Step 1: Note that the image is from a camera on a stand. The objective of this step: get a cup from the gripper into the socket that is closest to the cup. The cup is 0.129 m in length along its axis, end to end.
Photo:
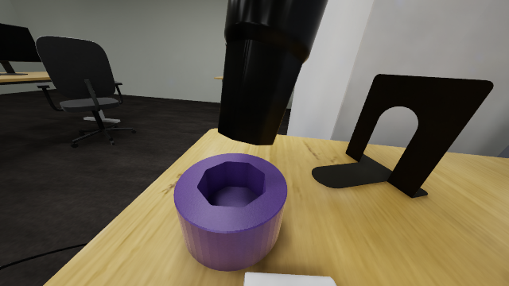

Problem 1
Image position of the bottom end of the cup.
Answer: [246, 136]
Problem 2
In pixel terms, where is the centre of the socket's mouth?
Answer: [233, 180]
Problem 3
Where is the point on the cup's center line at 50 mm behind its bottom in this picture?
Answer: [258, 82]
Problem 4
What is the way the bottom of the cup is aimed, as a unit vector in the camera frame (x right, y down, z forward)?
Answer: [-0.23, 0.95, 0.22]
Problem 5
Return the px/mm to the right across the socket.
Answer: 1.1
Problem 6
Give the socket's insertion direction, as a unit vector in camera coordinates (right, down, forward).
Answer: [-0.06, 0.89, 0.45]
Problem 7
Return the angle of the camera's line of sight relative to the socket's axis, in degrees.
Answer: 49°
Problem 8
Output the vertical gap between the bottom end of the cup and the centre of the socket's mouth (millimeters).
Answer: 36.8 mm
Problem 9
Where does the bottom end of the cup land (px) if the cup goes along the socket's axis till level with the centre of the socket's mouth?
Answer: [244, 168]
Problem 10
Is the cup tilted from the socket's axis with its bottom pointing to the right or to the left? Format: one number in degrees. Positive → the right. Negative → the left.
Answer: -11
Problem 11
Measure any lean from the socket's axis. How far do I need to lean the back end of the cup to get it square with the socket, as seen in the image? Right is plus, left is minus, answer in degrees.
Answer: -11°
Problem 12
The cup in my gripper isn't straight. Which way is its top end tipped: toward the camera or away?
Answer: Away from the camera.
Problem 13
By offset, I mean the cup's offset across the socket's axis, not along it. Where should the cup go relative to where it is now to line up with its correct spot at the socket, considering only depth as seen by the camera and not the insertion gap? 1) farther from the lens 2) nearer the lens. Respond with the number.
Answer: 2
